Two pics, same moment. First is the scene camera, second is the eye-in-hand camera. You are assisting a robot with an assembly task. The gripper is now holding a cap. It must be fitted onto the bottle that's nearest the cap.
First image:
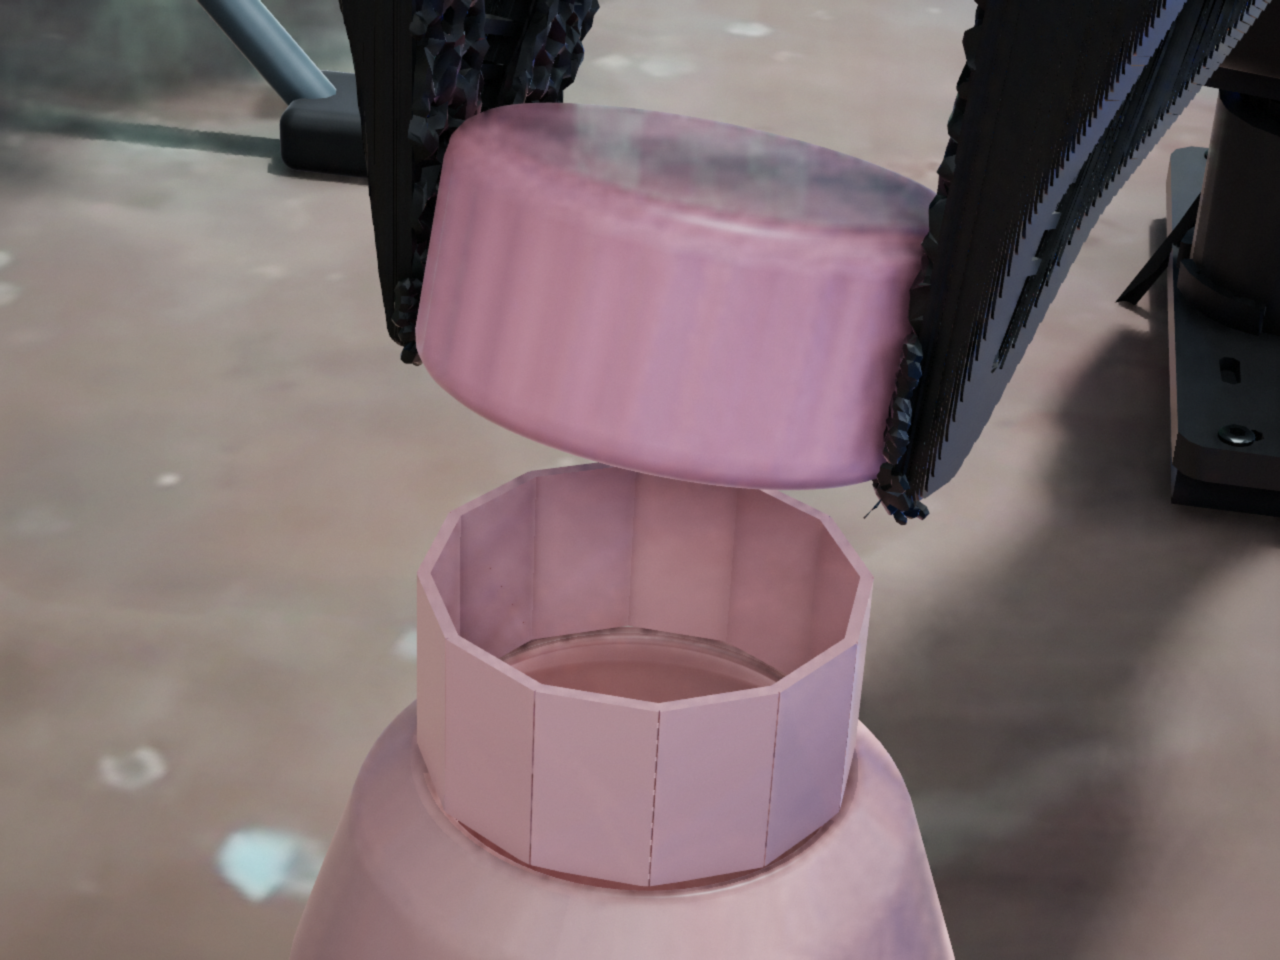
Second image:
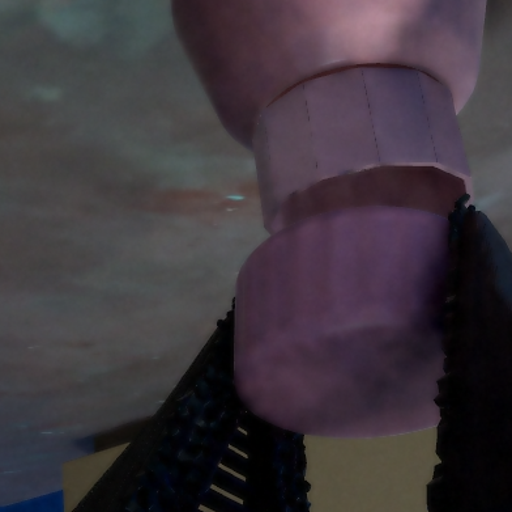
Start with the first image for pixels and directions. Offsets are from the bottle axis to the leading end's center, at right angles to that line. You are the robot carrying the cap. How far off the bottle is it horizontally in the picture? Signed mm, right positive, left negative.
+1 mm

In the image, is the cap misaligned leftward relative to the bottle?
No

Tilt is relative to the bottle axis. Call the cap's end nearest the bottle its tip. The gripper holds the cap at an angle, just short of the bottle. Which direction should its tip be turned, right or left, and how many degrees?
Right, 8 degrees

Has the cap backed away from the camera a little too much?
Yes

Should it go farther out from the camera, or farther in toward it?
Farther in toward the camera, 7 mm.

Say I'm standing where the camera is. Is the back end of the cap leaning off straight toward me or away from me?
Away
